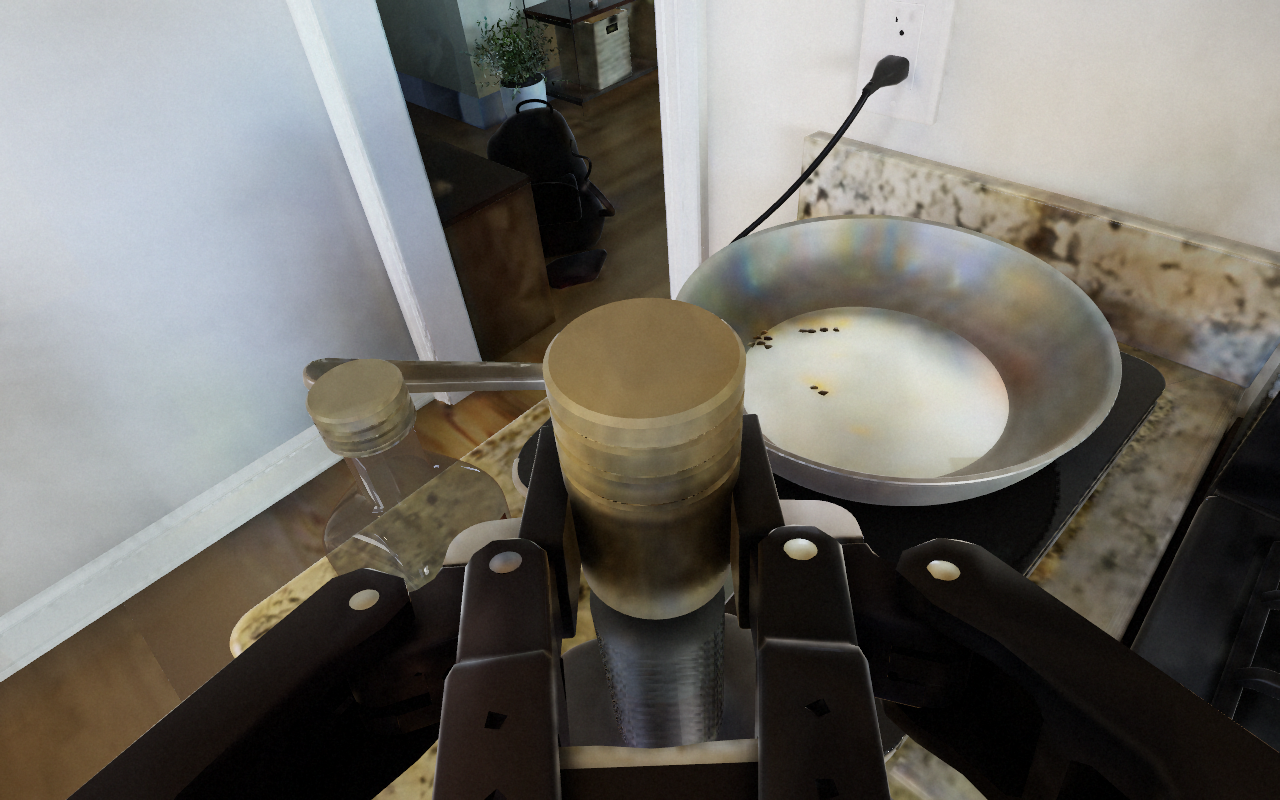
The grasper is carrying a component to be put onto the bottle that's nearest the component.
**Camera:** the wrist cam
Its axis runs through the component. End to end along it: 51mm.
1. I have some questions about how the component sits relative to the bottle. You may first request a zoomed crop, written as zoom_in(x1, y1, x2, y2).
zoom_in(410, 250, 880, 720)
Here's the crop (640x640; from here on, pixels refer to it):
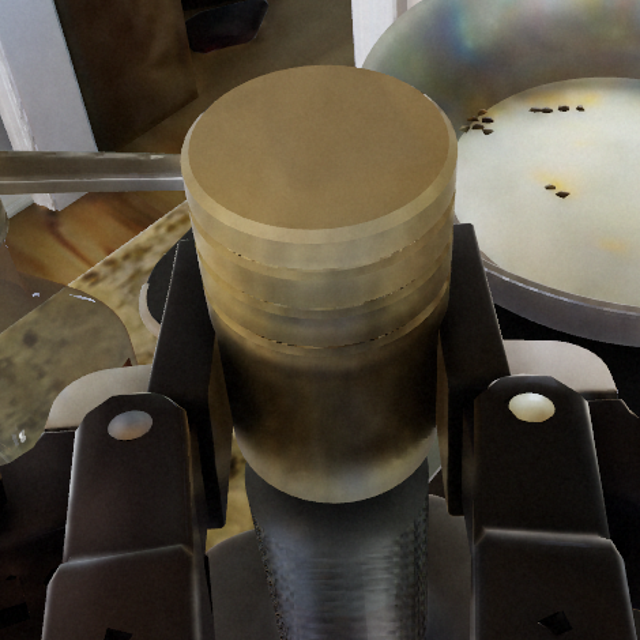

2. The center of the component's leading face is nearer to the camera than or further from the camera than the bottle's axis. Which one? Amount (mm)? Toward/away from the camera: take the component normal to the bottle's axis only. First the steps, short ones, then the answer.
Leading end at [335, 411], bottle at [336, 469]
Gap along the axis ≈ 14.7 mm
Pushed straight on, it lands at [341, 466]
Its miss has a component of 2.1 px further from the camera
Scale that way ≈ 5.62 px/mm
Offset = 2.1 / 5.62 = 0.4 mm
Final answer: Further, 0.4 mm

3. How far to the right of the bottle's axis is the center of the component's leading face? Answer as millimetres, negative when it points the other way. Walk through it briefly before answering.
Leading end at [335, 411], bottle at [336, 469]
Gap along the axis ≈ 14.7 mm
Pushed straight on, it lands at [341, 466]
Its miss has a component of 5.4 px to the right
Scale that way ≈ 6.39 px/mm
Offset = 5.4 / 6.39 = 0.8 mm
Final answer: 0.8

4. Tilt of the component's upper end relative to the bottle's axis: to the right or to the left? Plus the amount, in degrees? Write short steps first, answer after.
Leading end at [335, 411]
50 mm back along its center line: [318, 146]
If it were straight, that would be at [309, 151]
The difference has a component of 9.9 px to the right
At about 8.94 px/mm, that's 9.9 / 8.94 = 1.1 mm
Its upper end leans asin(1.1 / 50) = 1° that way, so its leading end points to the left
Final answer: Right, 1°
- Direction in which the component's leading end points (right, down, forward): [0.05, 0.74, 0.67]
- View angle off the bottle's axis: 32°
